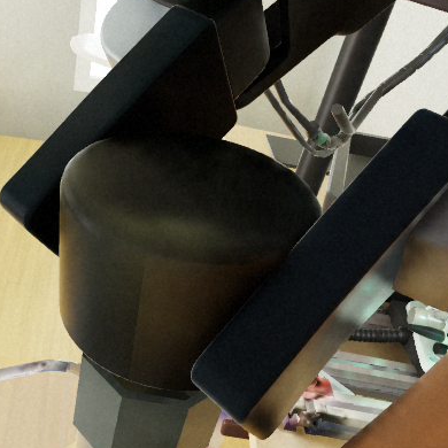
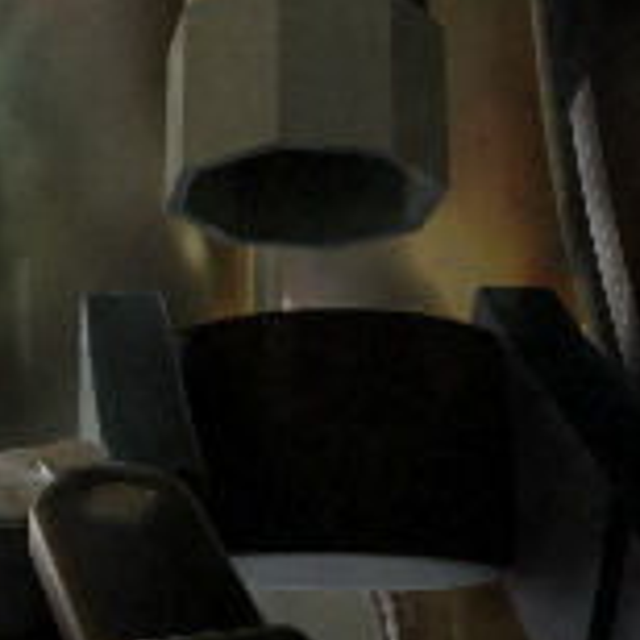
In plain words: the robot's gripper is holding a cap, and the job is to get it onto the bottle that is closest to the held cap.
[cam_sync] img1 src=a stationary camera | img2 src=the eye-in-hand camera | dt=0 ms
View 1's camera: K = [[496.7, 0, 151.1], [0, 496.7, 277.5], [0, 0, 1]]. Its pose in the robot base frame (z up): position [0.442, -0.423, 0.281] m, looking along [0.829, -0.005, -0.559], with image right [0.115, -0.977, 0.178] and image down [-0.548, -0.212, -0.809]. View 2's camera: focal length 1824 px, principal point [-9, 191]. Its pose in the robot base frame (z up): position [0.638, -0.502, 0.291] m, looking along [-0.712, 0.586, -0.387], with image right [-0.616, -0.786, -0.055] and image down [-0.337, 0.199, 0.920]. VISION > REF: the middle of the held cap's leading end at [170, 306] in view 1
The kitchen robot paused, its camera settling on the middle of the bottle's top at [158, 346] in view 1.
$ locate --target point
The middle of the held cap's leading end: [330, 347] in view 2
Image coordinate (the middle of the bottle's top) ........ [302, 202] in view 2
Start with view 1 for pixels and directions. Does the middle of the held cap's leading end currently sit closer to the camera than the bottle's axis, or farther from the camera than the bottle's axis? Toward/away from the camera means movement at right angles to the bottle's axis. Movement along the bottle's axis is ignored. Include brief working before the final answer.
View 1: leading end at [170, 306], bottle at [158, 346]
View 2: leading end at [330, 347], bottle at [302, 202]
Let g be the gap along the axis, d the offset away from view 1's camera, and s the offset to the right in view 1
s ≈ 0.2 mm
In view 1 it looks 5.9 mm out along the axis: 0.75 g + 0.66 d = 5.9
In view 2 it looks 13.1 mm out along the axis: 0.92 g - 0.35 d - 0.16 s = 13.1
Solving: g = 12.3 mm, d = -5.1 mm
=> closer

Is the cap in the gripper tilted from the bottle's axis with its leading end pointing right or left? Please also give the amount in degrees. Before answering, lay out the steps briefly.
Leading end at [170, 306]
20 mm back along its center line: [196, 180]
If it were straight, that would be at [204, 175]
The difference has a component of 6.2 px left
At about 8.53 px/mm, that's 6.2 / 8.53 = 0.7 mm
Its tail end leans asin(0.7 / 20) = 2° that way, so its leading end points right
=> right, 2°

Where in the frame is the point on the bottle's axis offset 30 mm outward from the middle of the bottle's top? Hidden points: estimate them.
[201, 177]

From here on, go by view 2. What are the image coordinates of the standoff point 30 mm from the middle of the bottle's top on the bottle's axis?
[306, 532]

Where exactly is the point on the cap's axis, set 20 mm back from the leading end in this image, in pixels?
[335, 574]

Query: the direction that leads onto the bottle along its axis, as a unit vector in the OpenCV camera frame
[0.06, -0.92, 0.39]

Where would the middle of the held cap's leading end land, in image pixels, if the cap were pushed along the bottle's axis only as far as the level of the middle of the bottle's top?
[328, 220]

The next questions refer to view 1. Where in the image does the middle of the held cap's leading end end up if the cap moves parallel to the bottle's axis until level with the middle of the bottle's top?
[154, 368]
